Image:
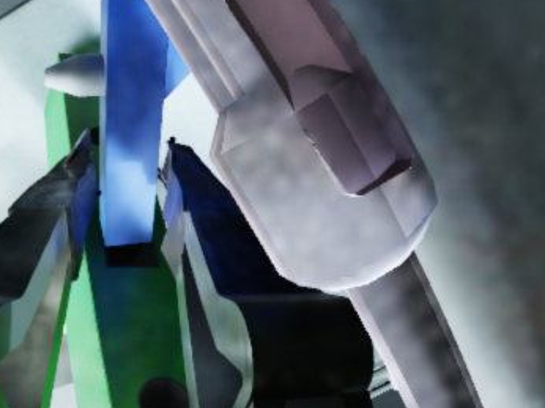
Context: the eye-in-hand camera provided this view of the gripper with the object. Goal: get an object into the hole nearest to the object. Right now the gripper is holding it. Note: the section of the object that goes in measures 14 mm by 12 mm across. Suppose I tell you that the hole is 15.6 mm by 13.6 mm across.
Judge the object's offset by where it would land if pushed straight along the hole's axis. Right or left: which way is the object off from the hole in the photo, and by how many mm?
Left, 3.5 mm
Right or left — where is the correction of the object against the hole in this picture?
Right
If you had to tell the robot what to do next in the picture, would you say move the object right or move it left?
I'd say move it right.
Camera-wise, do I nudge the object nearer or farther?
nearer
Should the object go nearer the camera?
Yes
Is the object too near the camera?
No
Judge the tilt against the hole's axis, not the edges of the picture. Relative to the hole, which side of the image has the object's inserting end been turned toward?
Right
